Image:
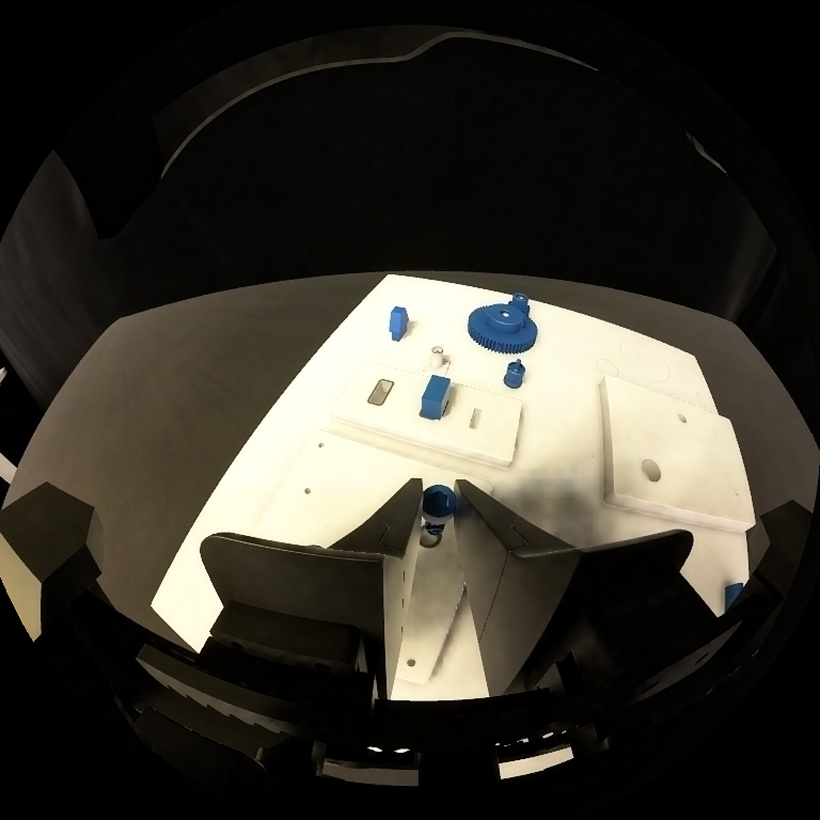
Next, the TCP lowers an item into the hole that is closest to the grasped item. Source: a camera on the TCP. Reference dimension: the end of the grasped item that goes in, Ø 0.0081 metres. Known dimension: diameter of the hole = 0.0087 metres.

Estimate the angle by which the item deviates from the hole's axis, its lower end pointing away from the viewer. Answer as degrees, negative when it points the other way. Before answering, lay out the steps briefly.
If it were straight, the item would be seen about 18° from end-on
It's seen about 19° from end-on
Its top leans 19 - 18 = 1° away from the viewer, so its lower end points toward the viewer
Answer: -1

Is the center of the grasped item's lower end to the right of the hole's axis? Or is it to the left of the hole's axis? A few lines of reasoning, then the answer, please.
Lower end at [434, 526], hole at [429, 536]
Gap along the axis ≈ 21.8 mm
Pushed straight in, it lands at [432, 539]
Its miss has a component of 4.1 px to the right
Scale that way ≈ 2.05 px/mm
Offset = 4.1 / 2.05 = 2.0 mm
Answer: Right

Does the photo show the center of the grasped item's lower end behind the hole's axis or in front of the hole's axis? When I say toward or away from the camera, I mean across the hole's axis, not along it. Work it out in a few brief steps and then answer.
Lower end at [434, 526], hole at [429, 536]
Gap along the axis ≈ 21.8 mm
Pushed straight in, it lands at [432, 539]
Its miss has a component of 3.1 px toward the viewer
Scale that way ≈ 1.92 px/mm
Offset = 3.1 / 1.92 = 1.6 mm
Answer: In front

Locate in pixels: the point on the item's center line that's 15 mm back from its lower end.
[436, 514]

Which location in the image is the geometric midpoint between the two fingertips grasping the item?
[433, 492]

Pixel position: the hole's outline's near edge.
[427, 544]

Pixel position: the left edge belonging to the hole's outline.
[420, 534]

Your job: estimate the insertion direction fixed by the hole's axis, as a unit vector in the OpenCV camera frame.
[0.03, 0.63, 0.77]

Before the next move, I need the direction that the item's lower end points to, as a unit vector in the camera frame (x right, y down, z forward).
[0.02, 0.65, 0.76]

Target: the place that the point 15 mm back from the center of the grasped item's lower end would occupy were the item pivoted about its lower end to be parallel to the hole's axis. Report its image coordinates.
[436, 514]
